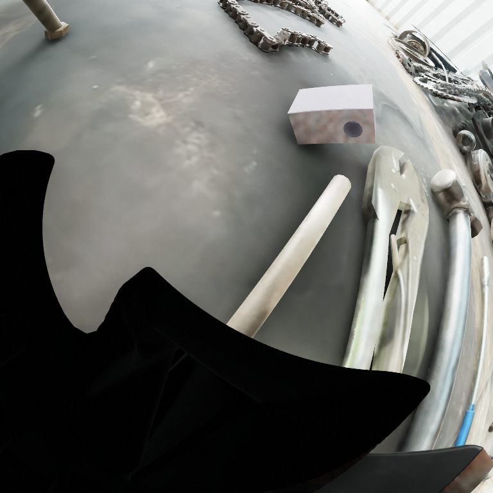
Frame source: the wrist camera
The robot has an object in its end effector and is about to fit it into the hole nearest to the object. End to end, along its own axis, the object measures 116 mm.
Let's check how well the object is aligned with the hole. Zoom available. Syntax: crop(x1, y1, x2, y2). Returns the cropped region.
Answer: crop(260, 100, 440, 280)
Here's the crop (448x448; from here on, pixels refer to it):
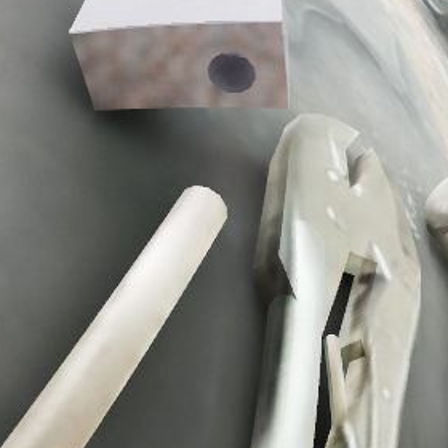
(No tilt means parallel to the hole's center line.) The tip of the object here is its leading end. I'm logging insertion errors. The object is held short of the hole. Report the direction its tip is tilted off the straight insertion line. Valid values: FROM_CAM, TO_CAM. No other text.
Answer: FROM_CAM
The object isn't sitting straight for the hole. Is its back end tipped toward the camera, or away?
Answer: Toward
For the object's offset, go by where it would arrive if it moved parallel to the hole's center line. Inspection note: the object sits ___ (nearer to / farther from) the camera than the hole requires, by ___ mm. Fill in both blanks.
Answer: Farther from, 8.2 mm
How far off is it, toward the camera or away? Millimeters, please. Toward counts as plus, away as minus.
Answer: -8.2 mm
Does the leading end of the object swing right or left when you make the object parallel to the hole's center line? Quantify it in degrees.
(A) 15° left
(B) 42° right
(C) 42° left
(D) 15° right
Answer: A
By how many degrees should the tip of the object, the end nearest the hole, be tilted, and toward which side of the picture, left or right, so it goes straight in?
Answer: 15° to the left
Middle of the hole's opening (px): [231, 73]
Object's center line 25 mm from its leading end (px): [153, 285]
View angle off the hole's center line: 33°
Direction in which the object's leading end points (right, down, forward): [0.59, -0.71, 0.38]
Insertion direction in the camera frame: [0.35, -0.84, 0.42]
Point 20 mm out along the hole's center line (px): [225, 124]
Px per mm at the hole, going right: 4.4
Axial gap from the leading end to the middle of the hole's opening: 36.1 mm
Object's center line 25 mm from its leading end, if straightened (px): [187, 302]
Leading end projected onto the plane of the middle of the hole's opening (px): [221, 100]
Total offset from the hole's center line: 8.3 mm
